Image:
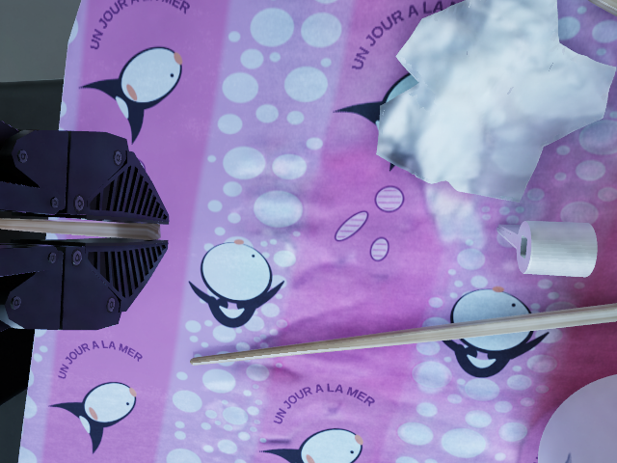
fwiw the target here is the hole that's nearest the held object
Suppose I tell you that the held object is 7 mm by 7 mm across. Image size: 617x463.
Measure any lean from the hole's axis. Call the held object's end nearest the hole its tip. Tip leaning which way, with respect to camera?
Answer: Toward the camera.
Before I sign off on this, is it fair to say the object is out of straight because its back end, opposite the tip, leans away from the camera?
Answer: Yes
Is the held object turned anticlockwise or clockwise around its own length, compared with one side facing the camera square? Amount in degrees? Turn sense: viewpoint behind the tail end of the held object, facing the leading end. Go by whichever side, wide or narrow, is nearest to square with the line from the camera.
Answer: Hard to tell from this view: probably between 30° clockwise and 1° clockwise. I'd look again from closer, or from another side.
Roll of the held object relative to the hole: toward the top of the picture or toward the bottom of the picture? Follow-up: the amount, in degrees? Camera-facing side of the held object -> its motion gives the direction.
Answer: Hard to tell from this view: somewhere between 20° up and 9° down. I'd look again from closer, or from another side.
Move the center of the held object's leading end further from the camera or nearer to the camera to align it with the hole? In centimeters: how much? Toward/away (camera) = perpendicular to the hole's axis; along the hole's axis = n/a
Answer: 0.91 cm further
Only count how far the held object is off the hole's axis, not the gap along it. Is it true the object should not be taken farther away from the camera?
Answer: No
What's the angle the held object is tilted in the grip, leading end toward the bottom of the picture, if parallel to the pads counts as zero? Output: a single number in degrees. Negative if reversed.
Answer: 0
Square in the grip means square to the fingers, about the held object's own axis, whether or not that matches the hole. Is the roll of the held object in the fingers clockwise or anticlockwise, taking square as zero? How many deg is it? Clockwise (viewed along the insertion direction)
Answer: Can't tell exactly from this view: probably between 30° clockwise and 1° clockwise. A closer look or another angle would help.
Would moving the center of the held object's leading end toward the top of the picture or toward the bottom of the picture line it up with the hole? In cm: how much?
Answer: 0.08 cm up
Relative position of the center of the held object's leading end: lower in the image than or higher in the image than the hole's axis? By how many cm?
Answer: 0.08 cm lower
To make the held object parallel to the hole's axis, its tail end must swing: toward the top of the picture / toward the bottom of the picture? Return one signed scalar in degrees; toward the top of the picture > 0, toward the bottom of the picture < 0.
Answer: 0
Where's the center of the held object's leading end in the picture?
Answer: (157, 231)
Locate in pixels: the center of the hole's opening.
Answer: (523, 247)
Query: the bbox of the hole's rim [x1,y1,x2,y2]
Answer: [519, 234, 527, 259]
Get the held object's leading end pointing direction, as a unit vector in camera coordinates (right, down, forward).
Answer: [0.83, 0.03, -0.55]
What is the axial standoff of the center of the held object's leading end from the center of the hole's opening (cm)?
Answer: 15.09
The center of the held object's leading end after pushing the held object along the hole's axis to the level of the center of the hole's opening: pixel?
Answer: (530, 249)
